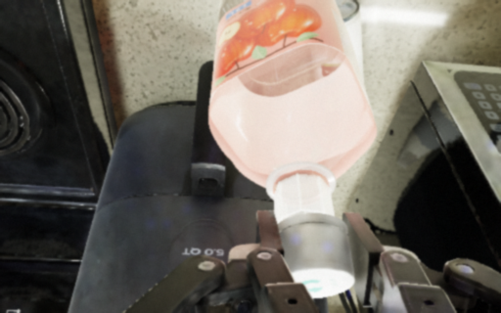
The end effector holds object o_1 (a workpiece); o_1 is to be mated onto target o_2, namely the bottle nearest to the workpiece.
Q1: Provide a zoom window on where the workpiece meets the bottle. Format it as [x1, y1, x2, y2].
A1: [220, 160, 360, 300]
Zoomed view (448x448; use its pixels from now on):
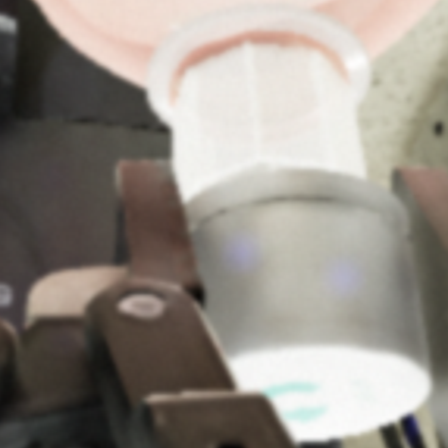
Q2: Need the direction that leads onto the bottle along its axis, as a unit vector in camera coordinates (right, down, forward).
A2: [-0.01, -0.72, 0.69]
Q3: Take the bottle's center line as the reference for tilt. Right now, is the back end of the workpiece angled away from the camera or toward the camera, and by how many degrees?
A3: Away from the camera, 4 degrees
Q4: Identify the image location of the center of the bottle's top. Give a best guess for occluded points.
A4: (272, 212)
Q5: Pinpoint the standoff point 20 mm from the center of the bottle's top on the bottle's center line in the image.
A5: (288, 348)
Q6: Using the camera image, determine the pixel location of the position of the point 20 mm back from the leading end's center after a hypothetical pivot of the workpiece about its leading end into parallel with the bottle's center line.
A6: (304, 369)
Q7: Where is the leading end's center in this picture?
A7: (286, 228)
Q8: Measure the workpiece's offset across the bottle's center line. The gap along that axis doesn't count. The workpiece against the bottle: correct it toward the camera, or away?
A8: away
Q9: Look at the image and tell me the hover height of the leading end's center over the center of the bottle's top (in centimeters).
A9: 0.43 cm
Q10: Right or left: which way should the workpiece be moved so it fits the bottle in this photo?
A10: left
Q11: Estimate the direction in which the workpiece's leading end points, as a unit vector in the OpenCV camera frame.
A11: [-0.01, -0.77, 0.64]
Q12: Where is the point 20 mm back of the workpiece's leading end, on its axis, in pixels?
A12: (303, 374)
